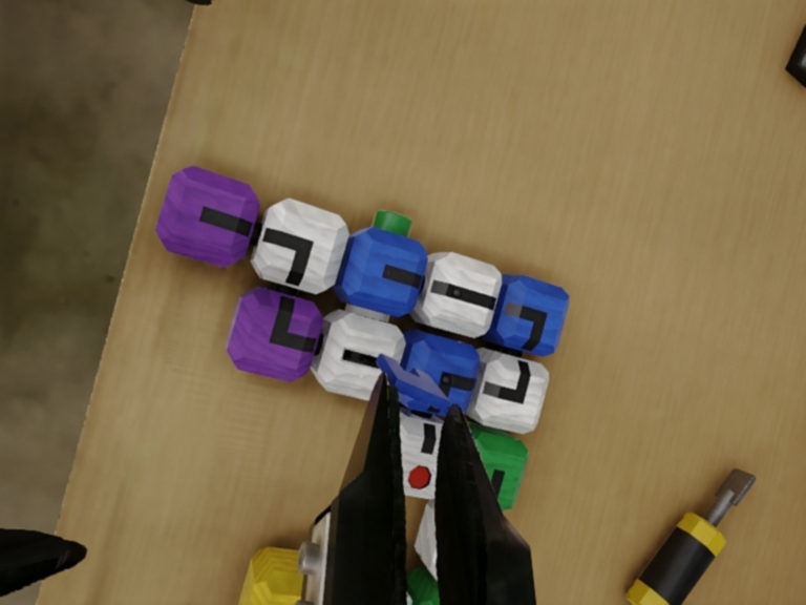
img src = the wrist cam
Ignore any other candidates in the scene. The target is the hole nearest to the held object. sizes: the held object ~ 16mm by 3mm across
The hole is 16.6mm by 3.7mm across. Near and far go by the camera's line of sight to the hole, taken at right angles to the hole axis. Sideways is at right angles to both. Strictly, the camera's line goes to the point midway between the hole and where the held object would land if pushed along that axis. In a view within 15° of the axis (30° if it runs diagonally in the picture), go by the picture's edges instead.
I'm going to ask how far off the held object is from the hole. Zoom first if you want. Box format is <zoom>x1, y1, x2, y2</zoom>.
<zoom>300, 270, 480, 450</zoom>
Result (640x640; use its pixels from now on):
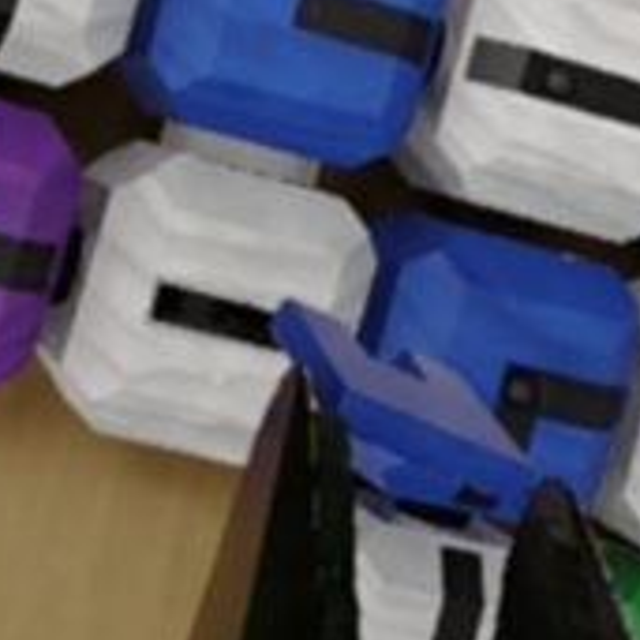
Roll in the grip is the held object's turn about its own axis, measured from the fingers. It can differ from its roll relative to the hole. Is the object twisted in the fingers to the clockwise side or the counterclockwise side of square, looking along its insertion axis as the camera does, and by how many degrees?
the clockwise side, 8.3 degrees
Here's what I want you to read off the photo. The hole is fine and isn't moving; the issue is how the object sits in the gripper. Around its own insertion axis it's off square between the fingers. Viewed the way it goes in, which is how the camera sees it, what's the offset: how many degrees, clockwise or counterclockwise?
8.3 degrees clockwise
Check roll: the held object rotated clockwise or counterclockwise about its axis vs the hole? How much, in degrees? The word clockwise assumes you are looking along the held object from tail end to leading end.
8.9 degrees clockwise
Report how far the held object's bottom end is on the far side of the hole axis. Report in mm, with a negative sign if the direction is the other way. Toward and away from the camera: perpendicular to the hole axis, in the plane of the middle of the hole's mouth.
-4.0
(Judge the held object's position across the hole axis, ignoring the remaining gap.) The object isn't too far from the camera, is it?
No, it isn't.
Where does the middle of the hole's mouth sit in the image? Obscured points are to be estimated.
[235, 321]
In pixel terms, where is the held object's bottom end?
[355, 337]
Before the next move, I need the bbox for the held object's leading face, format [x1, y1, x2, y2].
[267, 289, 440, 384]
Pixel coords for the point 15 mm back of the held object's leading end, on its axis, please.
[406, 409]
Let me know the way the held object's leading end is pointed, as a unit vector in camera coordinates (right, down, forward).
[-0.26, -0.25, 0.93]
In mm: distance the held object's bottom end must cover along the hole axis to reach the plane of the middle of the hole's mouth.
42.9 mm
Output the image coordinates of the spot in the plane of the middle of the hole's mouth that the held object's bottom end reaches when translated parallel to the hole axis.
[221, 267]
